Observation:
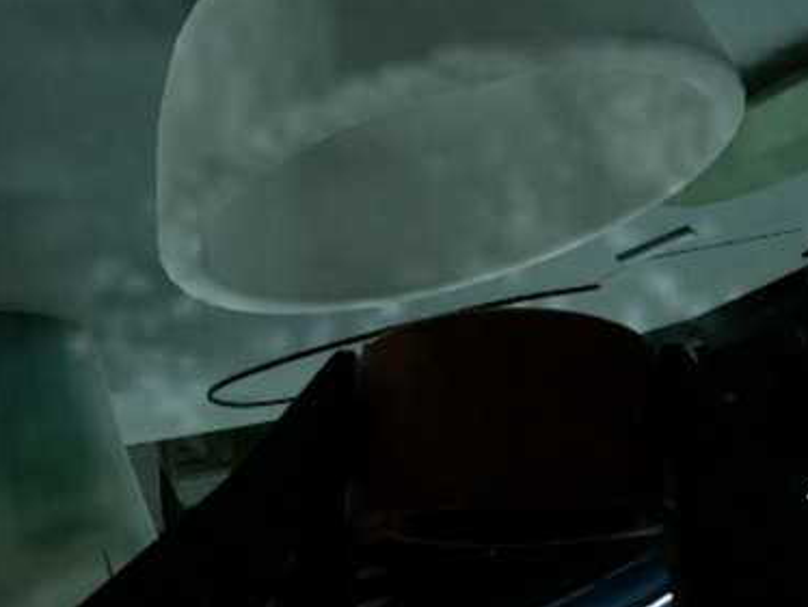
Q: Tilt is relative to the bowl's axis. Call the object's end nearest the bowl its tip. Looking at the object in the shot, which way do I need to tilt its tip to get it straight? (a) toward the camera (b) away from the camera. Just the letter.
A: a
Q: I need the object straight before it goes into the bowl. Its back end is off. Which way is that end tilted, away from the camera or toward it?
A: Toward the camera.
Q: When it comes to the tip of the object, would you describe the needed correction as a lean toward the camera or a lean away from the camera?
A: Toward
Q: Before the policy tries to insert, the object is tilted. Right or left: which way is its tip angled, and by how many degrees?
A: Right, 15 degrees
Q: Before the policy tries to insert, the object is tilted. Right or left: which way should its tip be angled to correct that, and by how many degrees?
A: Left, 15 degrees
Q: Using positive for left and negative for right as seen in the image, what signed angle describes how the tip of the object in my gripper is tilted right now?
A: -15°
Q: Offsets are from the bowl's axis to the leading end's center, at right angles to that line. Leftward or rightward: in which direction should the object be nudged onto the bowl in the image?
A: Rightward
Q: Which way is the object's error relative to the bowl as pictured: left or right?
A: Left
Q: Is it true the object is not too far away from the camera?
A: No
